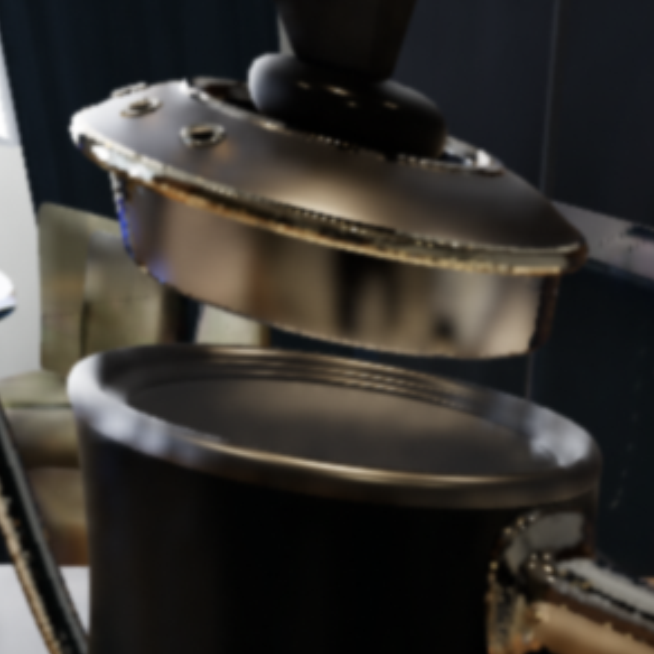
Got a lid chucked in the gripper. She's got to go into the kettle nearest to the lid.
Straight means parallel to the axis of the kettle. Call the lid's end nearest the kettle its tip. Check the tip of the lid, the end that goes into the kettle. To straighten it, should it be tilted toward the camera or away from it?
Toward the camera
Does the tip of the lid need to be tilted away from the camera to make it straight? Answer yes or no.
no
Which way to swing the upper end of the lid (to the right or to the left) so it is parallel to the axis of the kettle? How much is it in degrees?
1° left
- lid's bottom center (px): (352, 289)
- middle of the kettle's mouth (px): (357, 402)
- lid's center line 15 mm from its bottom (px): (351, 182)
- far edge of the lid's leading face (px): (352, 247)
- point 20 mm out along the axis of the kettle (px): (354, 269)
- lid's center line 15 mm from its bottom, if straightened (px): (349, 180)
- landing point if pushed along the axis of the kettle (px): (355, 396)
